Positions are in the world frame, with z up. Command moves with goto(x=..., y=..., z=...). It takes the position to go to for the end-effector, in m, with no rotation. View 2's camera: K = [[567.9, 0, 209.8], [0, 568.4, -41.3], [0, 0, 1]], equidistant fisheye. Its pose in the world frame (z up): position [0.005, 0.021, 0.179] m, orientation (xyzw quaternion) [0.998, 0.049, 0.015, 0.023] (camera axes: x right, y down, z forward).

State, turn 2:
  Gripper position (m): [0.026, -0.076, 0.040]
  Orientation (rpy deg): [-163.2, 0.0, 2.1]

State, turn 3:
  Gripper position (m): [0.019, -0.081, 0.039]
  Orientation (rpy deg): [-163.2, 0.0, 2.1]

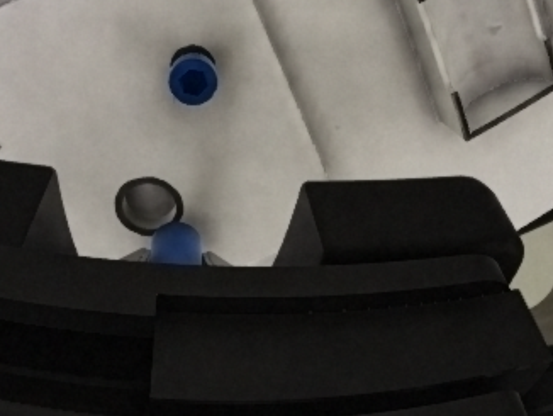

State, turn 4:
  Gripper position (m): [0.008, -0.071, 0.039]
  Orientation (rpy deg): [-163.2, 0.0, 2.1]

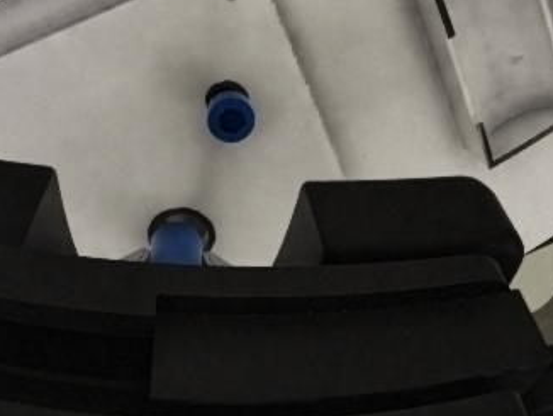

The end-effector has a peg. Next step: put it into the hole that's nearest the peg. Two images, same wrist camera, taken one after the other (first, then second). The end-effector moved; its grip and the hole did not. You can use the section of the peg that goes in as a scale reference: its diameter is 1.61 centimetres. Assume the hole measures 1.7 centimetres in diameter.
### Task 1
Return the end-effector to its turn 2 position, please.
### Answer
goto(x=0.026, y=-0.076, z=0.040)
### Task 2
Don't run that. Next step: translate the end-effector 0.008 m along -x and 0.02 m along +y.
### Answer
goto(x=0.000, y=-0.051, z=0.039)
